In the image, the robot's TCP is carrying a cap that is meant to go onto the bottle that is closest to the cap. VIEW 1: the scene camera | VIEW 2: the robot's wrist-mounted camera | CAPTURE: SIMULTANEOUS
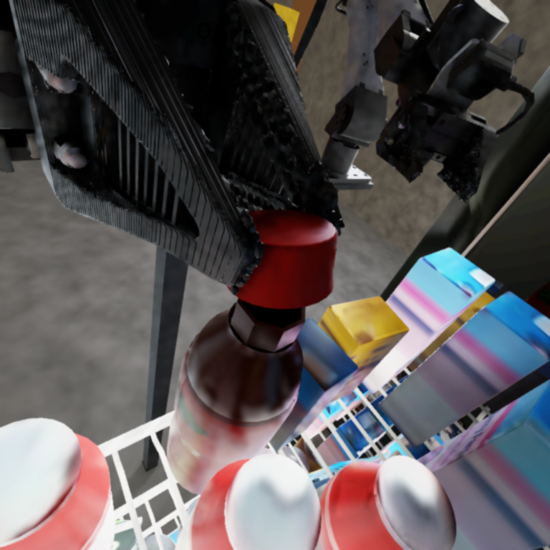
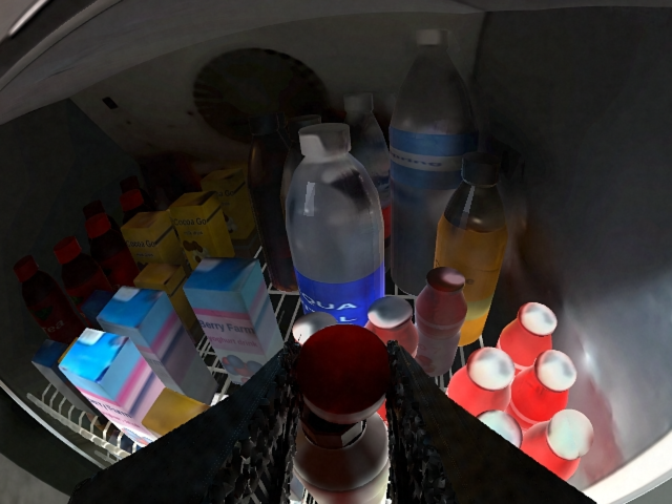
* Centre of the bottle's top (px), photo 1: [273, 302]
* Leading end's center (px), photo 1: [279, 277]
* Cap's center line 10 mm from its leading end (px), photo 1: [281, 245]
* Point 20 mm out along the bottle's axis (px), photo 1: [293, 256]
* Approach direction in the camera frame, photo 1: [-0.30, 0.73, 0.61]
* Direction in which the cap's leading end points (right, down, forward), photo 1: [-0.04, 0.88, 0.48]
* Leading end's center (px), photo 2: [344, 379]
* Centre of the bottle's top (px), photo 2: [330, 407]
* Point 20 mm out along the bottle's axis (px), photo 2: [324, 379]
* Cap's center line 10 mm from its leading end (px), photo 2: [344, 371]
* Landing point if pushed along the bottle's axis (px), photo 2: [347, 401]
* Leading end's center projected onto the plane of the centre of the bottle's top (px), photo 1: [264, 313]
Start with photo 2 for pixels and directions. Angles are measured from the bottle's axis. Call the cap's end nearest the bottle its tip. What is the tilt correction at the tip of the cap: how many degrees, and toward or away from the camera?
19° toward the camera
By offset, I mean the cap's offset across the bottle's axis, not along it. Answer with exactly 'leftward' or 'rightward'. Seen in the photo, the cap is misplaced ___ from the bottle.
rightward
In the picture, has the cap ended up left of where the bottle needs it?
No
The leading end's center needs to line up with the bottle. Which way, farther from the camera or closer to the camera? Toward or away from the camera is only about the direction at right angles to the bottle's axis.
Closer
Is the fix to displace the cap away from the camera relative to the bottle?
No
